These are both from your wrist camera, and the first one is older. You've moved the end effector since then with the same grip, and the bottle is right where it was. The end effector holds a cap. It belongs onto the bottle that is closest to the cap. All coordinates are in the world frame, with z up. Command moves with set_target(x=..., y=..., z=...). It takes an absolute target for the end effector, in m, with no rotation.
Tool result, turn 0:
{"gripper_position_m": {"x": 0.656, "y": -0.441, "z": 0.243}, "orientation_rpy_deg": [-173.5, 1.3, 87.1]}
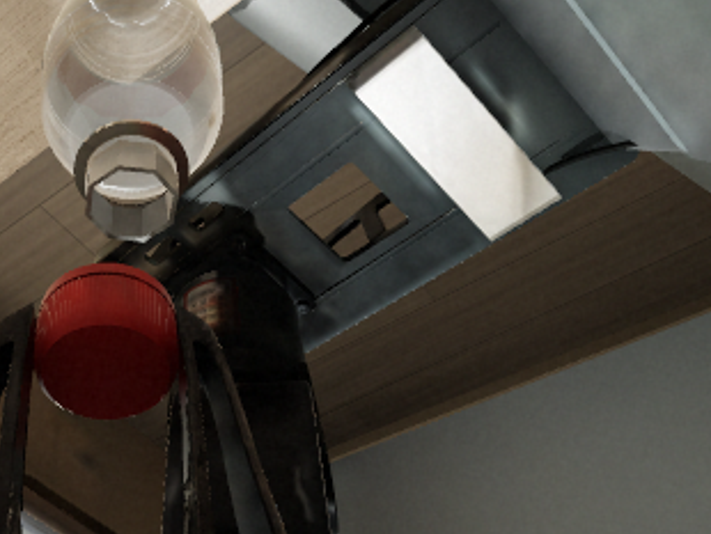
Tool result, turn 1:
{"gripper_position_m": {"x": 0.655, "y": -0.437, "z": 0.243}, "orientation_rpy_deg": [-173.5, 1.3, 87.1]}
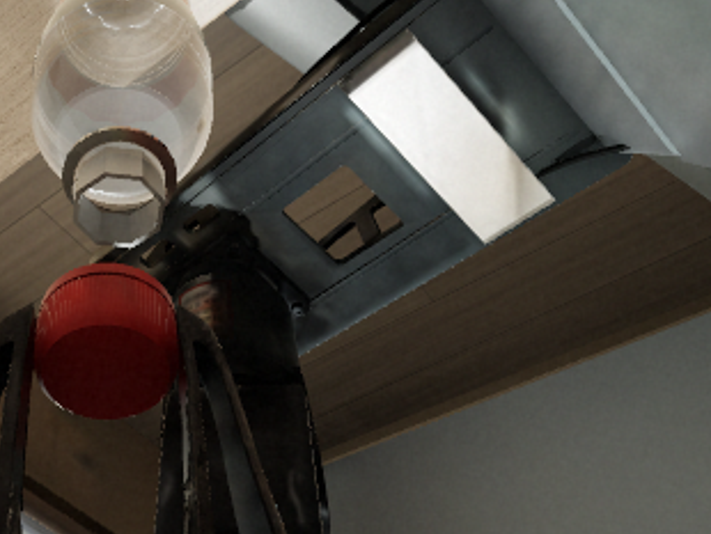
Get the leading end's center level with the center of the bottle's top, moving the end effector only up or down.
set_target(x=0.655, y=-0.437, z=0.210)
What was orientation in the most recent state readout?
[-173.5, 1.3, 87.1]
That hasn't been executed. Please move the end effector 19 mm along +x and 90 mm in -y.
set_target(x=0.674, y=-0.527, z=0.243)
